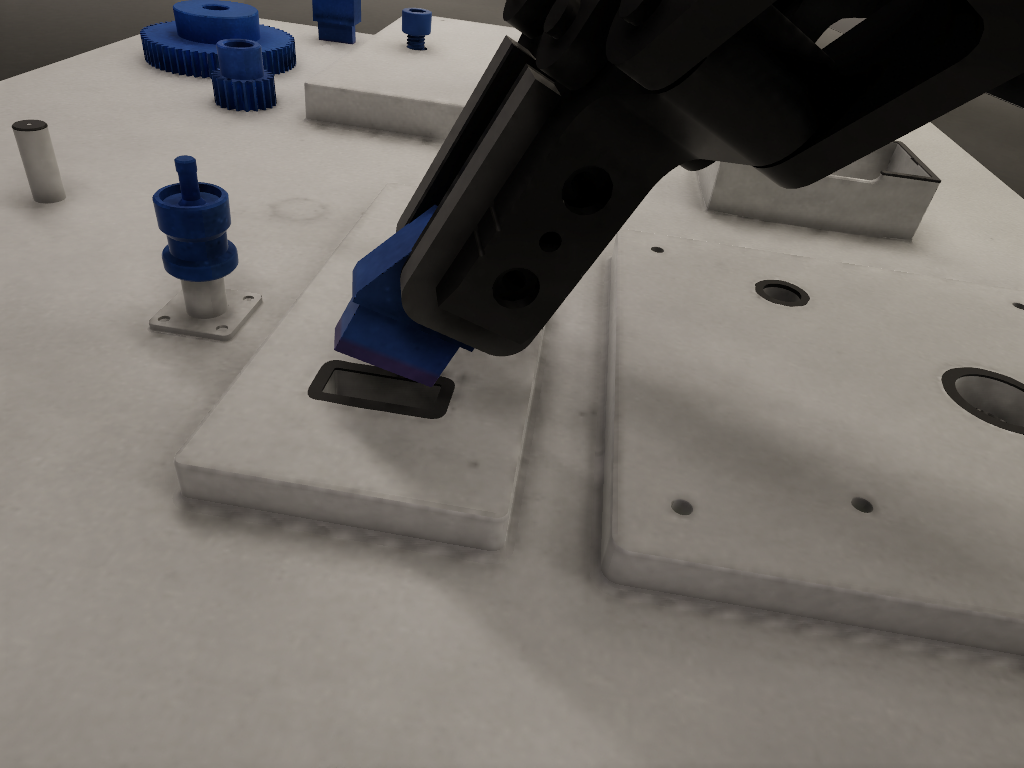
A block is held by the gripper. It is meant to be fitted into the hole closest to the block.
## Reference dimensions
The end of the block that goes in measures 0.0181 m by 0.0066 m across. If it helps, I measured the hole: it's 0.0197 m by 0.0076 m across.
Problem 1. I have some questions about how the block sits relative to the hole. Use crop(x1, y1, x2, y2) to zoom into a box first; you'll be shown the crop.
crop(200, 260, 450, 510)
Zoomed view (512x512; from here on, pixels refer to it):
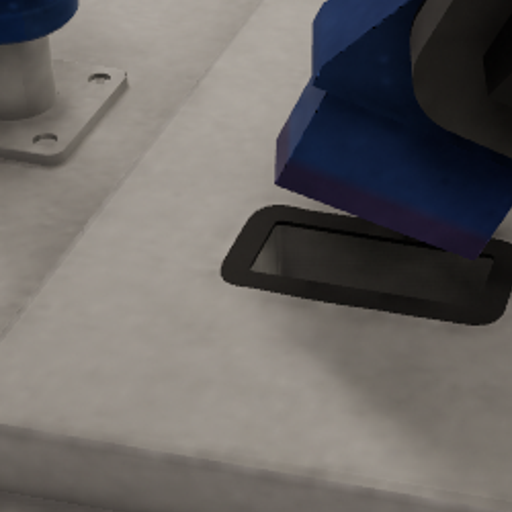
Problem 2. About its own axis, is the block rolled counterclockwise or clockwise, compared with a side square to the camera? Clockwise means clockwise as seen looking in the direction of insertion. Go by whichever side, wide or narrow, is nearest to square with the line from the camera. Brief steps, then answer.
Across its lower end, its midline runs from (274, 162) to (470, 238)
Square to the camera, that would run from (280, 144) to (468, 258)
So it's rolled about 20° counterclockwise
Answer: Counterclockwise
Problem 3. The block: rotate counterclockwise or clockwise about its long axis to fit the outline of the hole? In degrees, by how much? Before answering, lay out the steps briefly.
Across its lower end, its midline runs from (274, 162) to (470, 238)
Matched to the hole, that would run from (279, 145) to (469, 257)
So it's rolled about 18° counterclockwise
Answer: 18° clockwise
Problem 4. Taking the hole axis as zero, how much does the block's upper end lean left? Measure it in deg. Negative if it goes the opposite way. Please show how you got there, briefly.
Lower end at (375, 202)
10 mm back along its center line: (433, 110)
If it were straight, that would be at (375, 98)
The difference has a component of 58.5 px right
At about 12.79 px/mm, that's 58.5 / 12.79 = 4.6 mm
Its upper end leans asin(4.6 / 10) = 27° that way, so its lower end points left
Answer: -27
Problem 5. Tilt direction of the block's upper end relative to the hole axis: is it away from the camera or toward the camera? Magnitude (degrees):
1° away
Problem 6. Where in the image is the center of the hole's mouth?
(373, 262)
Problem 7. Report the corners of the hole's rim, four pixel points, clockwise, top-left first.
(276, 218), (496, 254), (477, 308), (245, 270)
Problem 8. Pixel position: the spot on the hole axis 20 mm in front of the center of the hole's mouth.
(372, 56)
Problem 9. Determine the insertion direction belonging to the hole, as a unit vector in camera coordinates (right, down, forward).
[-0.10, 0.79, 0.60]
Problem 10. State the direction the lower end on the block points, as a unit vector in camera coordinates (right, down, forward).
[-0.54, 0.72, 0.44]
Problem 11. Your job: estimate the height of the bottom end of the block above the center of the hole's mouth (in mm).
6.1
